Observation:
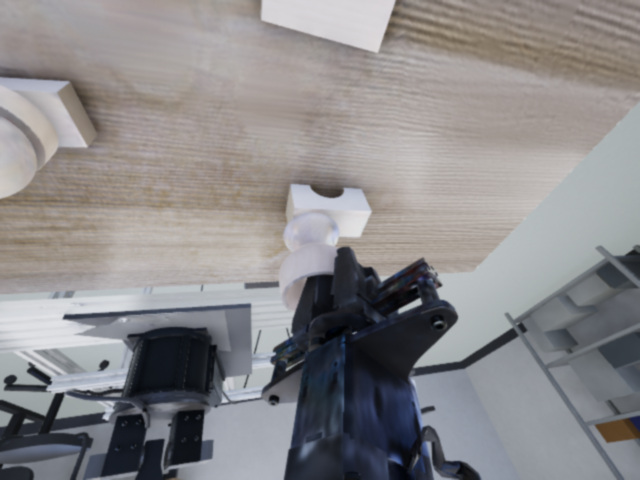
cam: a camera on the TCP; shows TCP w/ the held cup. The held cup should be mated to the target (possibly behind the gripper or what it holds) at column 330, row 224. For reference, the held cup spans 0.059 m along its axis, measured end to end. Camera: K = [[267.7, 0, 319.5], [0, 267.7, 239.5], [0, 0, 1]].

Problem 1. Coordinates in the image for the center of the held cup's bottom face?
(311, 233)
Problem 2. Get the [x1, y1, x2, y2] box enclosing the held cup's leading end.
[283, 211, 338, 253]
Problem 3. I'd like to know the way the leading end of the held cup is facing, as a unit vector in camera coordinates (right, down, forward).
[-0.11, -0.68, 0.72]
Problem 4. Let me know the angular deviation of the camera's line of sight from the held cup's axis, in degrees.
42
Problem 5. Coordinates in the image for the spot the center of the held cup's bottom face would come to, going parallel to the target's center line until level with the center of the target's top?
(310, 230)
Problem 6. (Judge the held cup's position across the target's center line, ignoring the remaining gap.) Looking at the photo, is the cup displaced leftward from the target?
Yes
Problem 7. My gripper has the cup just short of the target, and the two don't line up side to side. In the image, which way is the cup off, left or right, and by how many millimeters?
Left, 16.1 mm
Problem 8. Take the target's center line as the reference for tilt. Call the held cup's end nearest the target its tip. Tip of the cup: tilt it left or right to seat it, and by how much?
Left by 2°
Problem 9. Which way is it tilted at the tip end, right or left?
right
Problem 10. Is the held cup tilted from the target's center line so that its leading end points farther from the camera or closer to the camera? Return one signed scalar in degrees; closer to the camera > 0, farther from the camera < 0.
-5
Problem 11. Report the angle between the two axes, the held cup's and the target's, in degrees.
6
